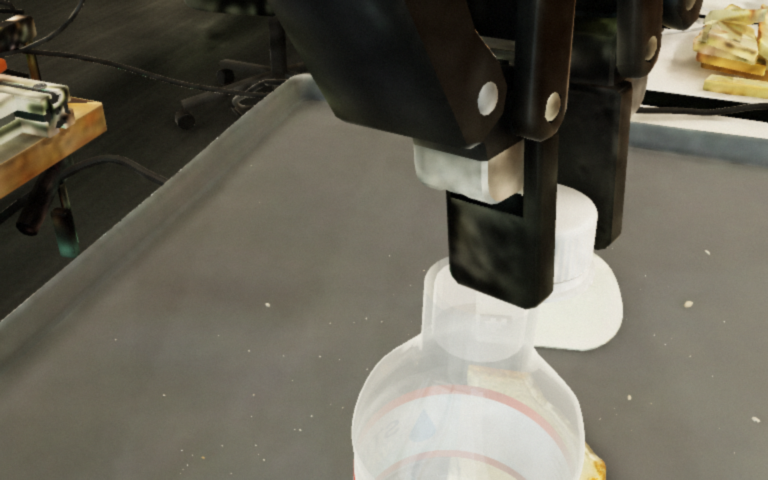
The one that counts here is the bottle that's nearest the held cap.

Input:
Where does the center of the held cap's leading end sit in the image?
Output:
x=532, y=269

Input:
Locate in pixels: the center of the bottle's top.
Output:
x=483, y=285

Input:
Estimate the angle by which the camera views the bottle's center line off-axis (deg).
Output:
54

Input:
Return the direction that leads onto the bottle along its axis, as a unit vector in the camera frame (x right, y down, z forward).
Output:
[-0.02, 0.83, 0.55]

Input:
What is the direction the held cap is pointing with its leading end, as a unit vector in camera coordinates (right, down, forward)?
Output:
[0.03, 0.86, 0.51]

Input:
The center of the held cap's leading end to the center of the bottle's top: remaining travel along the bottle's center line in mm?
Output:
4.7 mm

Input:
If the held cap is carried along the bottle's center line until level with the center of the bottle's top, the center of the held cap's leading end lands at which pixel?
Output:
x=529, y=286

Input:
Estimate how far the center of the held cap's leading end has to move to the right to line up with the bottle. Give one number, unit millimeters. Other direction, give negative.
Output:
-10.5

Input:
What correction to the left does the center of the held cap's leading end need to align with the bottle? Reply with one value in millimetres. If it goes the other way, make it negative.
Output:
+10.5

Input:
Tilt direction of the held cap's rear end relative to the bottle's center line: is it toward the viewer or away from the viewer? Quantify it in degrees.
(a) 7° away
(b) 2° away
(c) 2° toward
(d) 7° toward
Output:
b

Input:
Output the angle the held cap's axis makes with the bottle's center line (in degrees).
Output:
4
